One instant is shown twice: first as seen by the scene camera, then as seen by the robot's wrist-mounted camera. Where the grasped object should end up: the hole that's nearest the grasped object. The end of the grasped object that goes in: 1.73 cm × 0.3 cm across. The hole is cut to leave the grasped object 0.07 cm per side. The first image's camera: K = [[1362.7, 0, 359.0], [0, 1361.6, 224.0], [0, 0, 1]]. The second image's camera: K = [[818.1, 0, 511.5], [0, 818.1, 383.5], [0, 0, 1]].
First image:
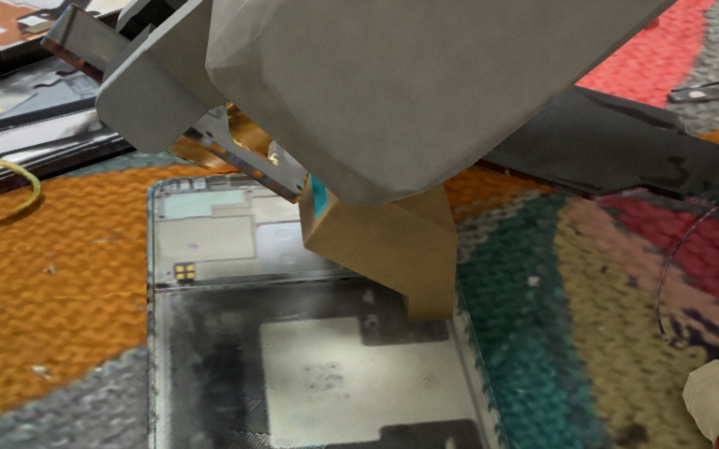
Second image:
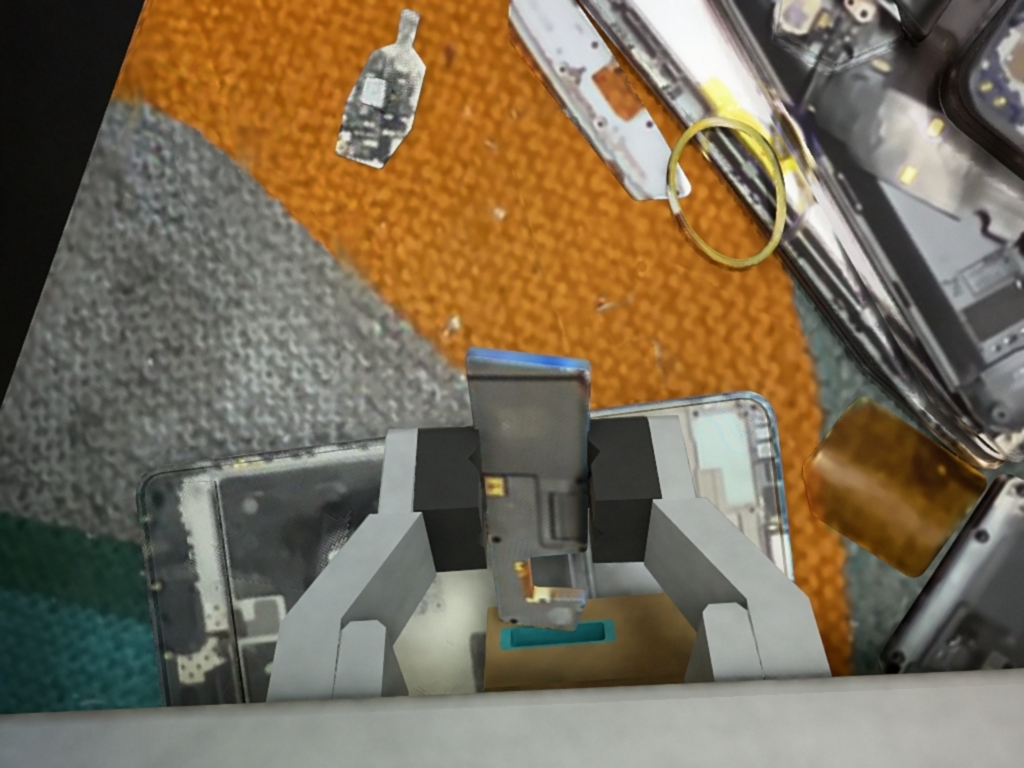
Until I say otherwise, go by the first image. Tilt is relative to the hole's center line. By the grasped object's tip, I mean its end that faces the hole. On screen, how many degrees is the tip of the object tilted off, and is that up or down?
7.0°, down
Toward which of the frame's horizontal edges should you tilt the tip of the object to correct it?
Toward the top edge
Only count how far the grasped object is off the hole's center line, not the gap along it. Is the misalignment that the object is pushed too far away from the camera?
No
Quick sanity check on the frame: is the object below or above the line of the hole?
Below
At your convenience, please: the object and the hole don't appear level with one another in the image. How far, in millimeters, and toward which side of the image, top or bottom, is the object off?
Toward the bottom, 1.4 mm
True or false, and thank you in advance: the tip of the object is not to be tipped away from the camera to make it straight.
False
